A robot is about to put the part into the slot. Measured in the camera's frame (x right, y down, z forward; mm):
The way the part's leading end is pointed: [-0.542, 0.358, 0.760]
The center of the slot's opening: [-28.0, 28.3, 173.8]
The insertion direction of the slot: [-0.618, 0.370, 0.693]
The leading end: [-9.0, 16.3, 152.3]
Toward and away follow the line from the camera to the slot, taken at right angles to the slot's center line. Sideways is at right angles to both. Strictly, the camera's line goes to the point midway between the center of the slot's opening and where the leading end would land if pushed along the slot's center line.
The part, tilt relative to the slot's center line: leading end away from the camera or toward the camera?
away
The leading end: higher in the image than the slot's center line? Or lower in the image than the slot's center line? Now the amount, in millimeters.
0.5 mm higher
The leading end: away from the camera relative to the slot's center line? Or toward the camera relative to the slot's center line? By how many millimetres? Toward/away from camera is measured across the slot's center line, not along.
0.0 mm
